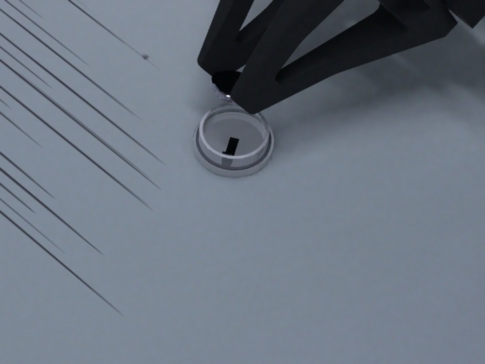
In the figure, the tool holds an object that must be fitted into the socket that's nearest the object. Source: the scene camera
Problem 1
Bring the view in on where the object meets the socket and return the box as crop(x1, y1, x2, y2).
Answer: crop(160, 40, 300, 180)
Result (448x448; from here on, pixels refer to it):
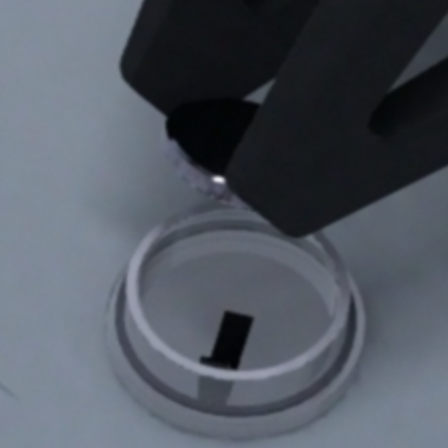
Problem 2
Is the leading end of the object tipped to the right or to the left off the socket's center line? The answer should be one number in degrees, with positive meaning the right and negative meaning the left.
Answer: -13
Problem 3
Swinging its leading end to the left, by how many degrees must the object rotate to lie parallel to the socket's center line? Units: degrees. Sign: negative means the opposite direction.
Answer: -13
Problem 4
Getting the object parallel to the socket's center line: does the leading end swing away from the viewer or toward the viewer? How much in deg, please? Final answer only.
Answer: 22° away
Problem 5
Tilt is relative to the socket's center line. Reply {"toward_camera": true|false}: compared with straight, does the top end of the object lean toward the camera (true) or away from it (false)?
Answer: {"toward_camera": false}
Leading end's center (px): [245, 169]
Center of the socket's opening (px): [238, 288]
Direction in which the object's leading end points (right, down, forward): [-0.28, 0.80, 0.52]
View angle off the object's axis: 61°
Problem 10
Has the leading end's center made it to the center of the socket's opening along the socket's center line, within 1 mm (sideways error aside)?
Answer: No
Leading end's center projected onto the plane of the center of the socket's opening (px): [236, 287]
